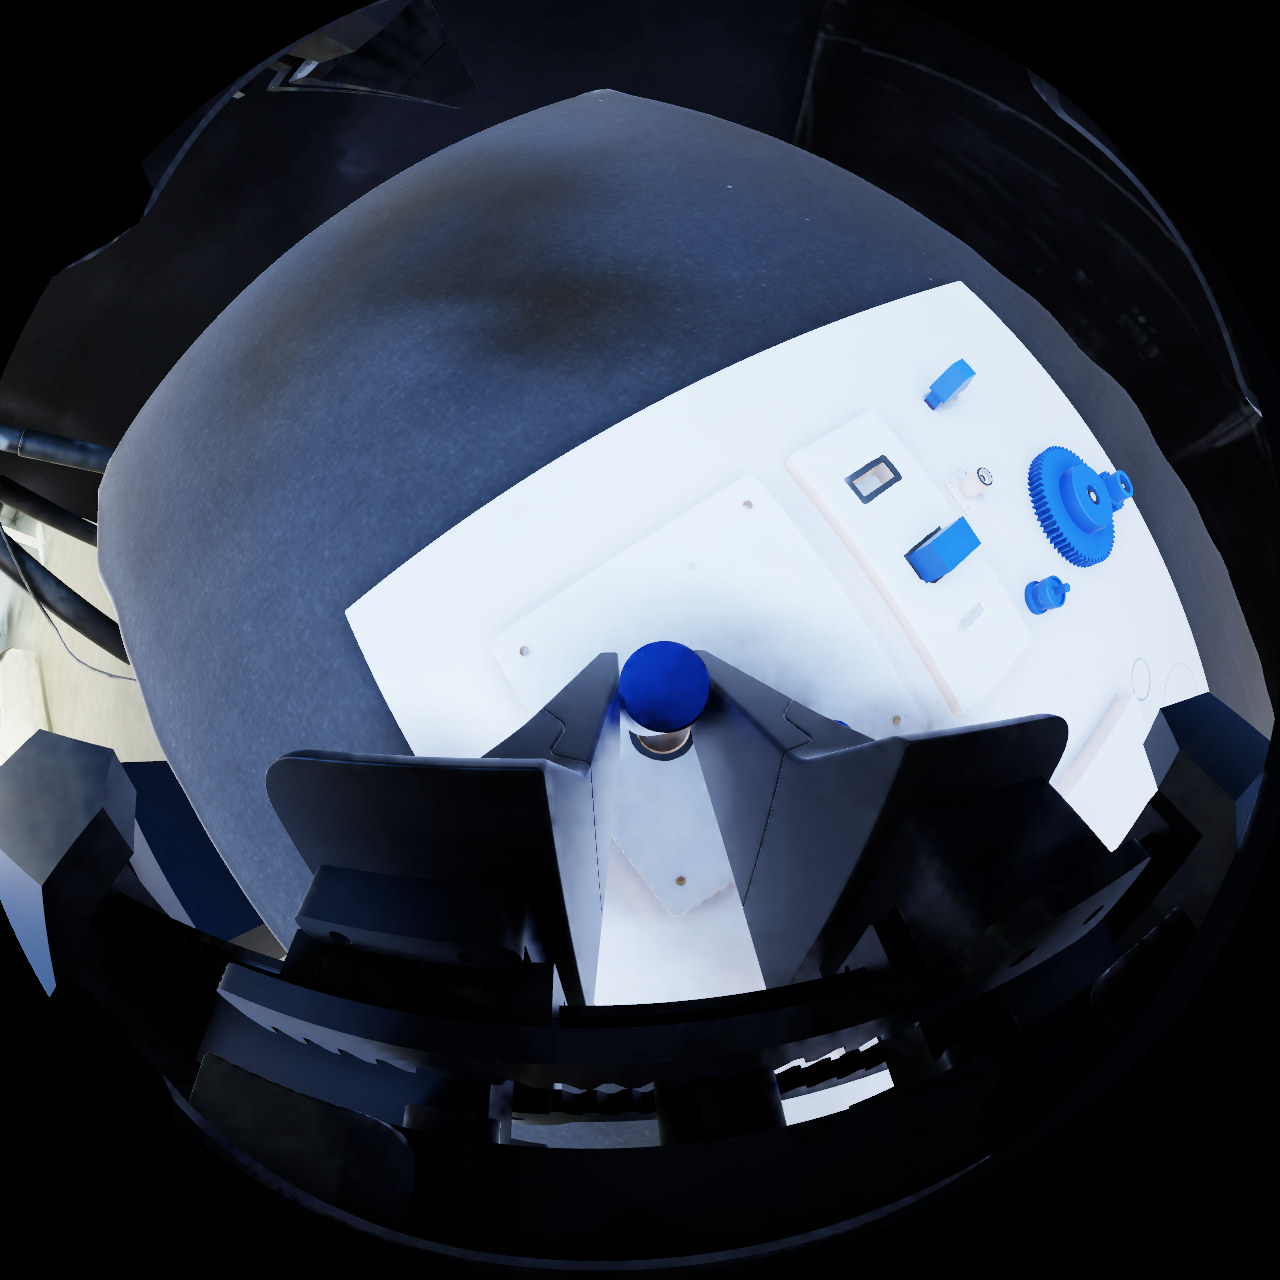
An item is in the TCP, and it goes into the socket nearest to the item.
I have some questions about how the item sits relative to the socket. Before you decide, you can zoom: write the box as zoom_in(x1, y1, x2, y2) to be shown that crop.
zoom_in(540, 620, 720, 800)
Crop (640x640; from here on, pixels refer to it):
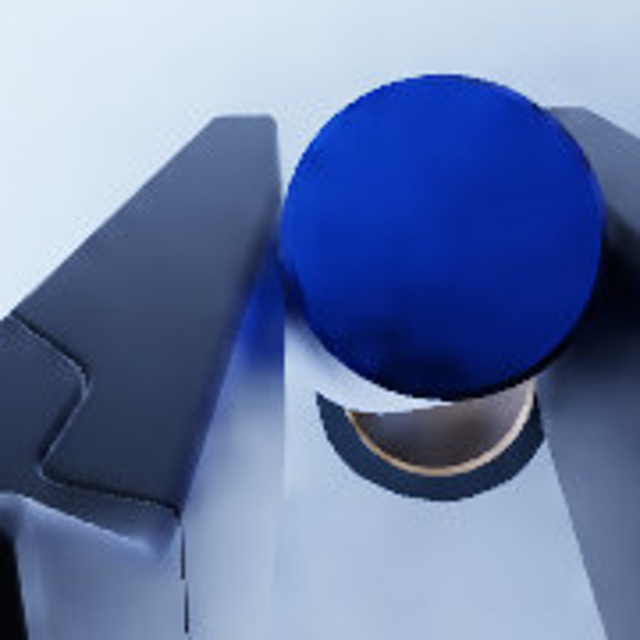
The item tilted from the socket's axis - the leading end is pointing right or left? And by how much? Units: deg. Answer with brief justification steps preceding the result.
Leading end at (380, 309)
30 mm back along its center line: (411, 271)
If it were straight, that would be at (377, 306)
The difference has a component of 33.9 px right
At about 16.66 px/mm, that's 33.9 / 16.66 = 2.0 mm
Its tail end leans asin(2.0 / 30) = 4° that way, so its leading end points left
=> left, 4 degrees
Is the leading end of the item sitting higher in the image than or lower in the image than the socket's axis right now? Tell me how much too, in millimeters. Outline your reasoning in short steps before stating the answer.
Leading end at (380, 309), socket at (438, 379)
Gap along the axis ≈ 17.4 mm
Pushed straight in, it lands at (381, 310)
Its miss has a component of 69.6 px up in the image
Scale that way ≈ 11.35 px/mm
Offset = 69.6 / 11.35 = 6.1 mm
=> higher, 6.1 mm
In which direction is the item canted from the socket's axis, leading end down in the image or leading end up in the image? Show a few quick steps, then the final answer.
Leading end at (380, 309)
30 mm back along its center line: (411, 271)
If it were straight, that would be at (377, 306)
The difference has a component of 35.2 px up in the image
At about 16.62 px/mm, that's 35.2 / 16.62 = 2.1 mm
Its tail end leans asin(2.1 / 30) = 4° that way, so its leading end points down in the image
=> down
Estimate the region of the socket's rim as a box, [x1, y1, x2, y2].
[341, 281, 535, 475]
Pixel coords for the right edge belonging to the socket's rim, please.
(536, 378)
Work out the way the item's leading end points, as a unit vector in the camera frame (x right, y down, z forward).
[-0.05, 0.21, 0.98]
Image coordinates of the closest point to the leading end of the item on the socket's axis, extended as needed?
(445, 387)
